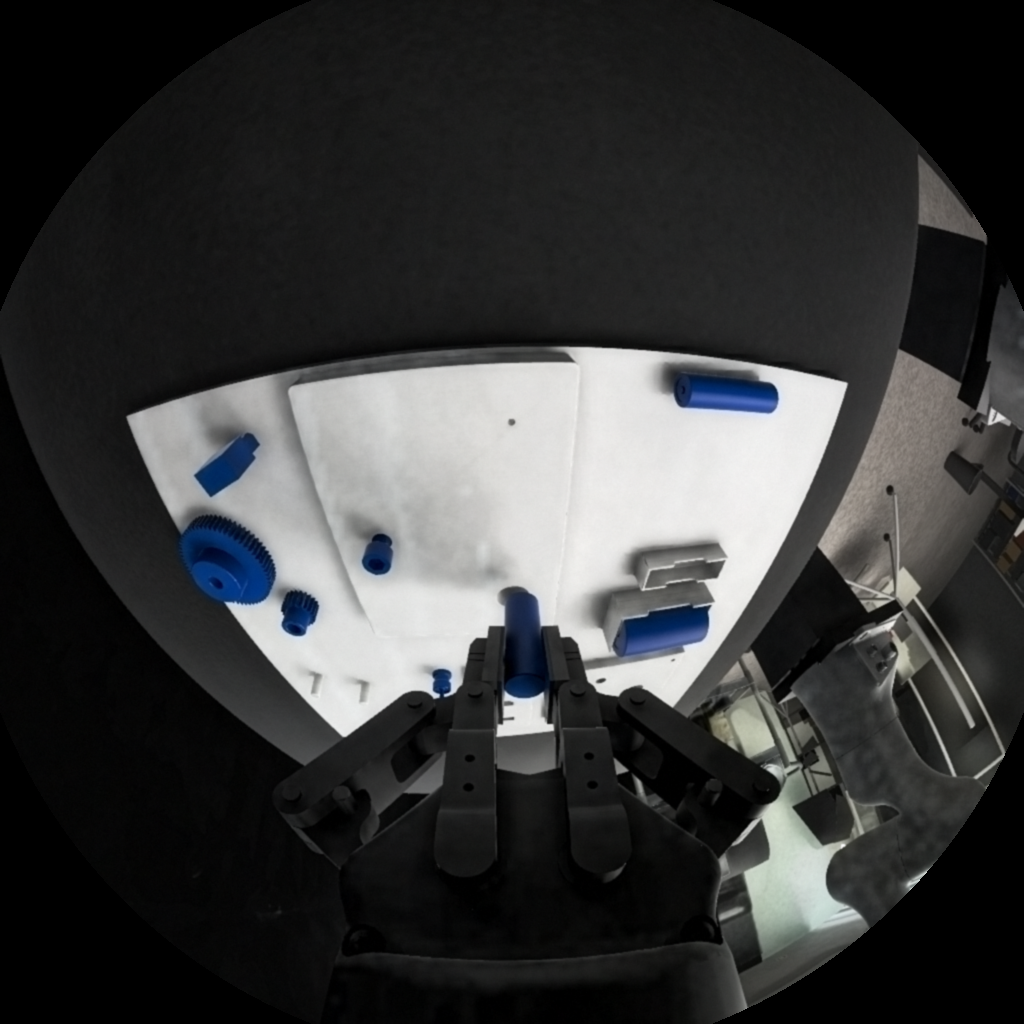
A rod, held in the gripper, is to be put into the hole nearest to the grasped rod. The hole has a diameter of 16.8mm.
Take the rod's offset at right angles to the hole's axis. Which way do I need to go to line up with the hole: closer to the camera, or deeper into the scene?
Deeper into the scene.

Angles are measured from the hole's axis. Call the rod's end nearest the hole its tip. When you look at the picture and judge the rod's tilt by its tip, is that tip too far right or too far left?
The tip is too far right.

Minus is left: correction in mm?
-3.8 mm

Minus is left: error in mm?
3.8 mm

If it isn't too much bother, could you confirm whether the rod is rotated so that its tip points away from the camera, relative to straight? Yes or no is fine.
Yes

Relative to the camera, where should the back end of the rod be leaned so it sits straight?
Away from the camera
